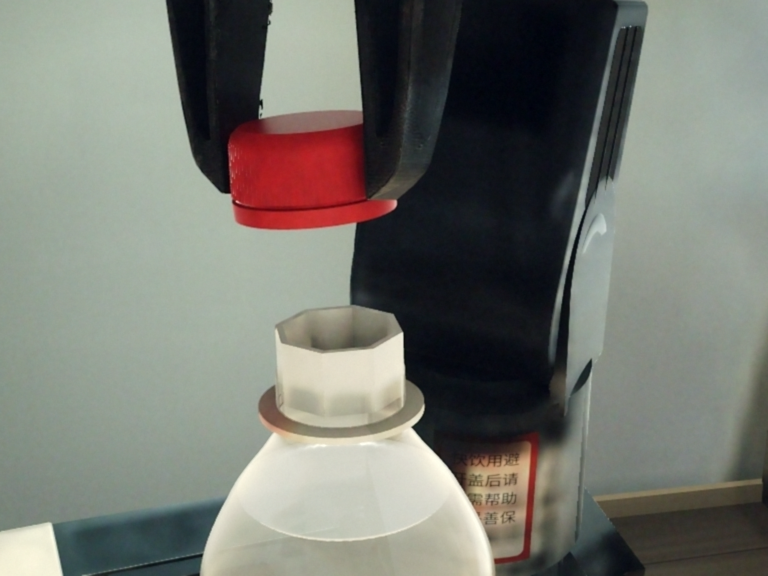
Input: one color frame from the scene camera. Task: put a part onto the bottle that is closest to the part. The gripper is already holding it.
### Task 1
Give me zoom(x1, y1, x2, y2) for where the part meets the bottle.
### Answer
zoom(150, 70, 560, 480)
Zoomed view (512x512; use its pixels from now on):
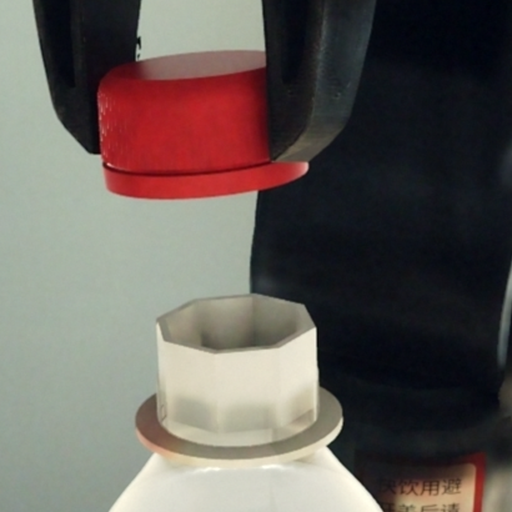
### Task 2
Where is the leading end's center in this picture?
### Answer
x=206, y=175
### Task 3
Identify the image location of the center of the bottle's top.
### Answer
x=235, y=322
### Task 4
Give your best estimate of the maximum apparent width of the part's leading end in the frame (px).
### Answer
203 px
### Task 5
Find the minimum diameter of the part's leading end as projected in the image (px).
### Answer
42 px
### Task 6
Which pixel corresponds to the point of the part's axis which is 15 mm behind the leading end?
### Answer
x=197, y=77
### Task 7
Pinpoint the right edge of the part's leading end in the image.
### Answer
x=308, y=166
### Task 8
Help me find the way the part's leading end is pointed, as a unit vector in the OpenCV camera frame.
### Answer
[0.08, 0.96, 0.26]
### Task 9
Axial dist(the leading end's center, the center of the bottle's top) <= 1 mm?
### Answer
no
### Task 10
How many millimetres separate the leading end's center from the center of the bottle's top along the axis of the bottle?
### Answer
25 mm
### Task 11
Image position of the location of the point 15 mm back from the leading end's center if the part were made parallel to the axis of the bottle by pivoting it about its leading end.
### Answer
x=202, y=79
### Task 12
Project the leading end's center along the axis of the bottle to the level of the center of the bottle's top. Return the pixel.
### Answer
x=213, y=329
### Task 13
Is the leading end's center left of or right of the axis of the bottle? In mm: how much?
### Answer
left, 3 mm
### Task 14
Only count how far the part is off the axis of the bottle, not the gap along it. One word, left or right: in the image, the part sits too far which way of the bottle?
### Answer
left
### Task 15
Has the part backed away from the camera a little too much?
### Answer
No
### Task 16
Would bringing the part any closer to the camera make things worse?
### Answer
Yes
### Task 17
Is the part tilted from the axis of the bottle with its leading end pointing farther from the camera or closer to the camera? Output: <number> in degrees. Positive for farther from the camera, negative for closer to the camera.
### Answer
-6
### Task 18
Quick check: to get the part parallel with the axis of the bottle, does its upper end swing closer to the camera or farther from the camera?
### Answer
closer
